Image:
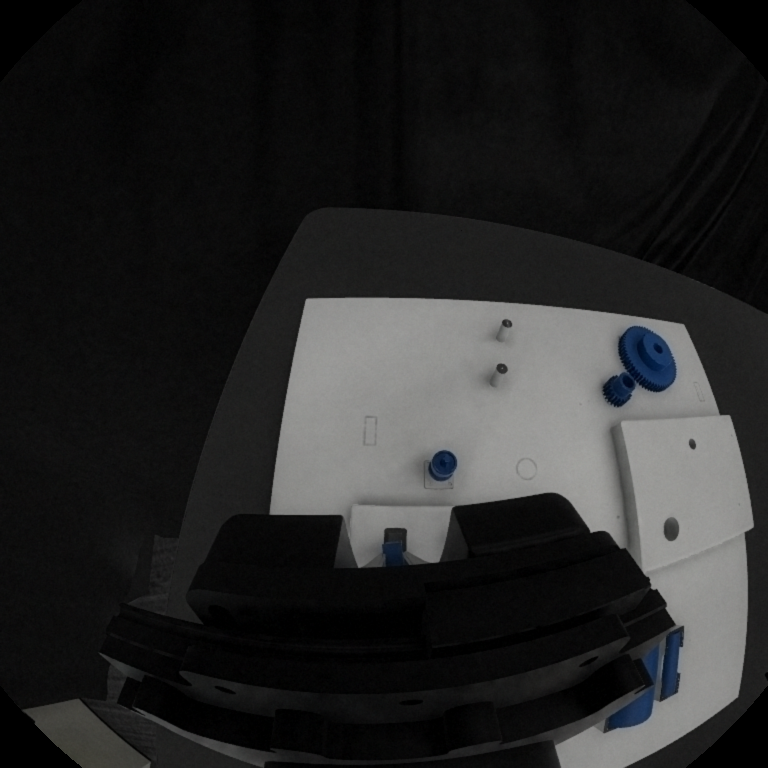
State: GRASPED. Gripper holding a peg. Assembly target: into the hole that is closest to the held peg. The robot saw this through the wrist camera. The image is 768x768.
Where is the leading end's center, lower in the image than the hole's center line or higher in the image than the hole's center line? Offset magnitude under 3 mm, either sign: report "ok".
lower
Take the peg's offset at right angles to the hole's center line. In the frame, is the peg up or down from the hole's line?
It's down from the line in the frame.
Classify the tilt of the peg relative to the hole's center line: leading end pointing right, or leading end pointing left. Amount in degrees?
left, 1 deg
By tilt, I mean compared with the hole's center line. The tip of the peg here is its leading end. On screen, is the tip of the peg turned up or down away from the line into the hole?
up
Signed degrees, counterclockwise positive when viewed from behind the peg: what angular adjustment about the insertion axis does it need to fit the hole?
-8
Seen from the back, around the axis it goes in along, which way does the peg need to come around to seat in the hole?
Clockwise
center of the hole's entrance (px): (395, 549)
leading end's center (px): (393, 558)
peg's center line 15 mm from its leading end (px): (394, 565)
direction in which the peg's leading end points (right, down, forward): [0.00, 0.25, 0.97]
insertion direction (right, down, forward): [0.02, 0.48, 0.87]
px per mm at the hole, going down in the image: 1.8
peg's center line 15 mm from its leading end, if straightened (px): (394, 558)
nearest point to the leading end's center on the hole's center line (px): (395, 549)
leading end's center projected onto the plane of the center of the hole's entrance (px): (393, 557)
